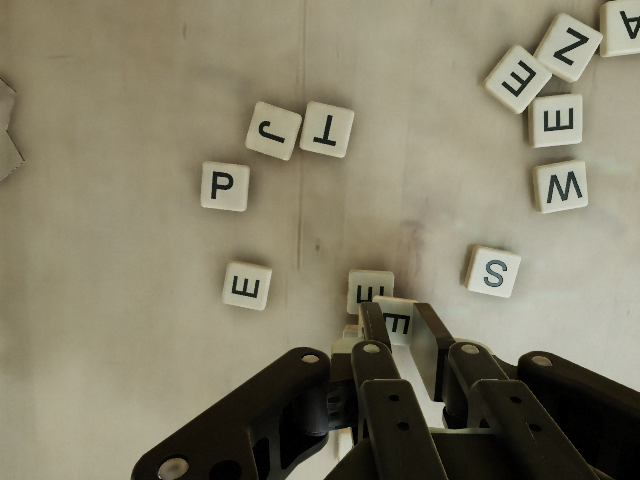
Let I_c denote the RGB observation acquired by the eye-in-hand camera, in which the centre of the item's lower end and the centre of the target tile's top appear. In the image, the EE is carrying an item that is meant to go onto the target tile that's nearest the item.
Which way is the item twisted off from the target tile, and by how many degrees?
Clockwise, 5°
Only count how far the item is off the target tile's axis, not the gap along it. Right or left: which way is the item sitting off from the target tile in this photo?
right
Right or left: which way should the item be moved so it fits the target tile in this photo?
left
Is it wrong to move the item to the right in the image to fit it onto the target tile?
Yes
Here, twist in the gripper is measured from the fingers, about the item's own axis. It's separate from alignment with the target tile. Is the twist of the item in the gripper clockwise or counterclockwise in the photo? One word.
clockwise
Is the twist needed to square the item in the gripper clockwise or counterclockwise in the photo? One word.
counterclockwise
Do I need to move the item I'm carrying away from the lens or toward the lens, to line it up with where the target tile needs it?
I need to move it toward the lens.
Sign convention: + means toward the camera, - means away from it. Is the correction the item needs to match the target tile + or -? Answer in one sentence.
The correction is +.
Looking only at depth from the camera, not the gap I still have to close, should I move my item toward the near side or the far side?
Toward the near side.
